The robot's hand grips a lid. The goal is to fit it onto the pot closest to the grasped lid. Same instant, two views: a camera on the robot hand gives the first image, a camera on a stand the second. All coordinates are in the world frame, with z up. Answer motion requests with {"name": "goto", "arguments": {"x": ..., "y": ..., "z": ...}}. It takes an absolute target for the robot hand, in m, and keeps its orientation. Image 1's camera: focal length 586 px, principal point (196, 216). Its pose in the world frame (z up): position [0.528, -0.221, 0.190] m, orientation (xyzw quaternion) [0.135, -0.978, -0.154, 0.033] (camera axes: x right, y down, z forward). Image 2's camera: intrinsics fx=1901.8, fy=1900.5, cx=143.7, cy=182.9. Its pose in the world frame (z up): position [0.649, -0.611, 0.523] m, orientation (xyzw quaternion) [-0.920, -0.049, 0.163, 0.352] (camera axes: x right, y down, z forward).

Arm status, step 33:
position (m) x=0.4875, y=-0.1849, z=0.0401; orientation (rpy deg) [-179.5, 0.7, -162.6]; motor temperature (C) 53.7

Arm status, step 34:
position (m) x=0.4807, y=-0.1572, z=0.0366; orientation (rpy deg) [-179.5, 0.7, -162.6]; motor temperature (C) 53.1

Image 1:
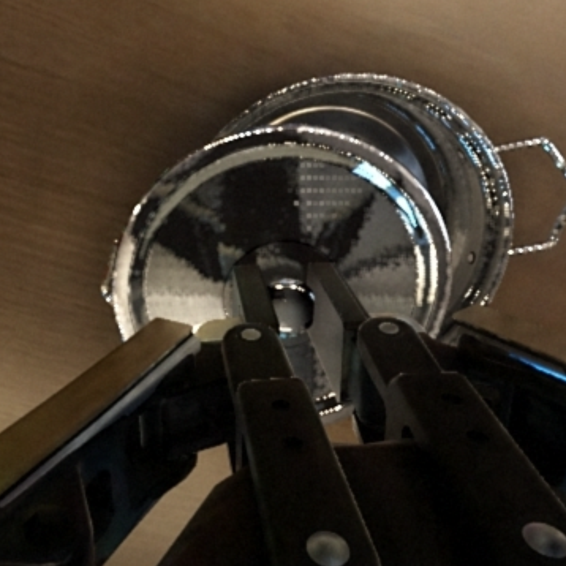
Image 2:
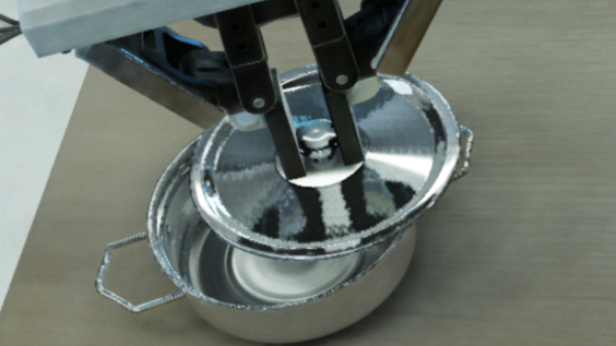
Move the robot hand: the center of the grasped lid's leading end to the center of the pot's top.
{"name": "goto", "arguments": {"x": 0.4668, "y": -0.1740, "z": 0.0348}}

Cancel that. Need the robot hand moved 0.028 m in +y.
{"name": "goto", "arguments": {"x": 0.4807, "y": -0.1292, "z": 0.0366}}

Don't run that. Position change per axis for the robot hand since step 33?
x=-0.0068, y=0.0277, z=-0.0035

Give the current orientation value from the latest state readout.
[-179.5, 0.7, -162.6]

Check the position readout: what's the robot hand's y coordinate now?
-0.1572
